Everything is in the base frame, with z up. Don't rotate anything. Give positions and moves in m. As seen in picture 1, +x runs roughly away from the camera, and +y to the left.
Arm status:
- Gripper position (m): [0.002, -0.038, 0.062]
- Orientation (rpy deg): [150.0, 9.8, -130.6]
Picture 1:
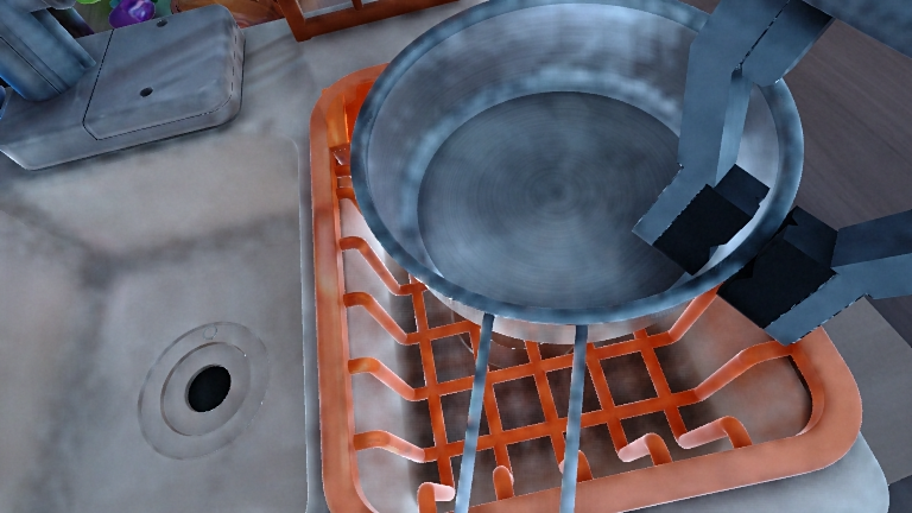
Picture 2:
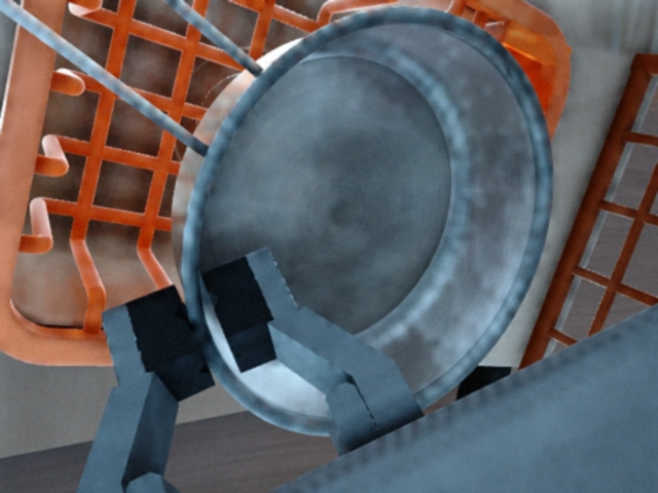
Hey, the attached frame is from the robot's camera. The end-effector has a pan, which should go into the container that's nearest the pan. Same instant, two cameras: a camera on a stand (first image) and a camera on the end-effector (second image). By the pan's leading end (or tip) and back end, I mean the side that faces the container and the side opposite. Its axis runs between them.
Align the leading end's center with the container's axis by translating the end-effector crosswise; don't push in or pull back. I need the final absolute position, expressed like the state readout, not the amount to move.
[0.002, -0.027, 0.062]
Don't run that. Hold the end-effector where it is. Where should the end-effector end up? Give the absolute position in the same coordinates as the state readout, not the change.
[0.002, -0.038, 0.062]
